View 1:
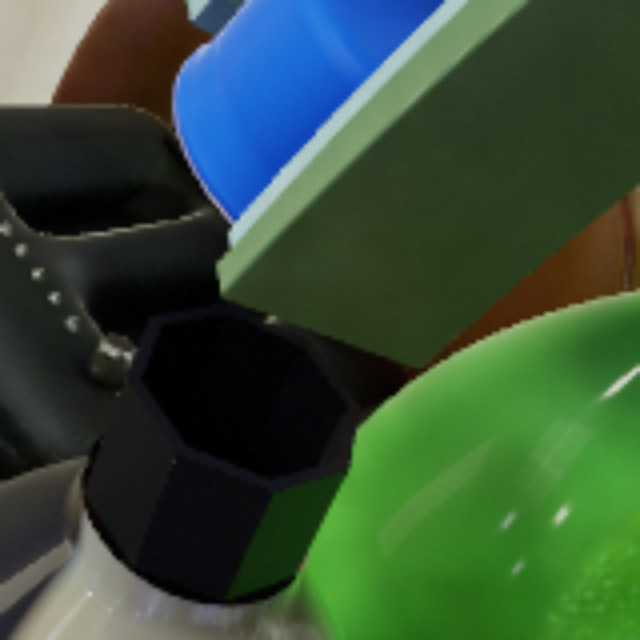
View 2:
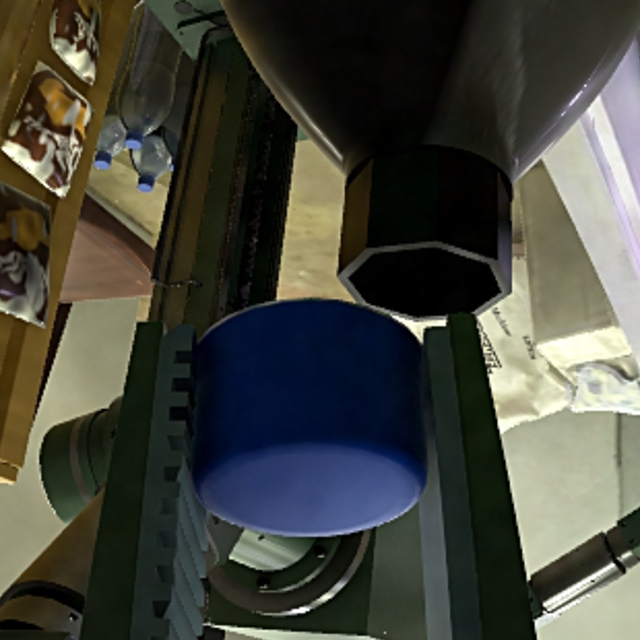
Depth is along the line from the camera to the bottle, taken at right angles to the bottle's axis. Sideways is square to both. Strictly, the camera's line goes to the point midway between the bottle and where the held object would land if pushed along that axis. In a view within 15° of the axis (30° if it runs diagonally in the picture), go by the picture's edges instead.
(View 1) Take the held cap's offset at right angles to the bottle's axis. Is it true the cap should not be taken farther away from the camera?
Yes
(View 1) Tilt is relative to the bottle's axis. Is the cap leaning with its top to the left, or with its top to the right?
Top to the right
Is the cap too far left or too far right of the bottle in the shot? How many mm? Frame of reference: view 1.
Left, 5 mm
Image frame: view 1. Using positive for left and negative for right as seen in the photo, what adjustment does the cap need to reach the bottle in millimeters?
-5 mm
